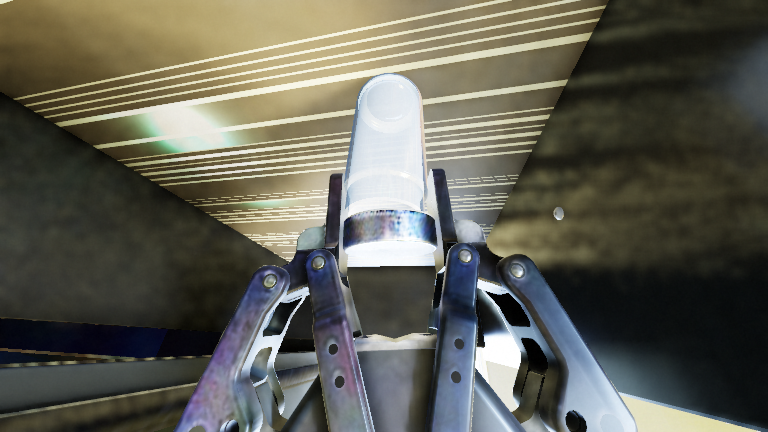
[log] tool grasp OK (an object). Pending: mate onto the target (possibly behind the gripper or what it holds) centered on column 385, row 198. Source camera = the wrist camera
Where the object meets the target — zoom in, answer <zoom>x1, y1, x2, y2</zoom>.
<zoom>290, 140, 480, 330</zoom>
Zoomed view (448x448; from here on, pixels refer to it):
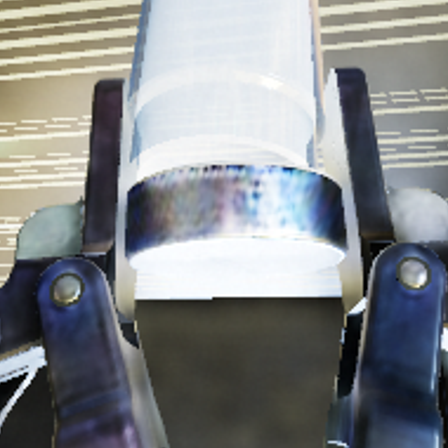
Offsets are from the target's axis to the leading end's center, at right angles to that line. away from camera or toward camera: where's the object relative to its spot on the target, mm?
away from camera, 2.7 mm
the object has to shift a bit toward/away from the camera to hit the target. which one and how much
toward, 2.7 mm
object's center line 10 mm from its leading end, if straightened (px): x=232, y=242
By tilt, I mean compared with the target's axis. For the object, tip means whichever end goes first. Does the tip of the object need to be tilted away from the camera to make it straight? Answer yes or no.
yes
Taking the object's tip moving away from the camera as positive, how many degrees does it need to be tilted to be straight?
9.8°
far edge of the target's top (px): x=223, y=185
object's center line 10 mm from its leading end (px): x=235, y=245
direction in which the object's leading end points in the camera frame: [-0.03, -0.94, 0.33]
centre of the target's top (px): x=224, y=139
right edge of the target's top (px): x=322, y=142
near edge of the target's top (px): x=225, y=74
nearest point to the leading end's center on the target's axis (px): x=221, y=191
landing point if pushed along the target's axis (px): x=235, y=146
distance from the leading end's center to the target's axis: 3.7 mm
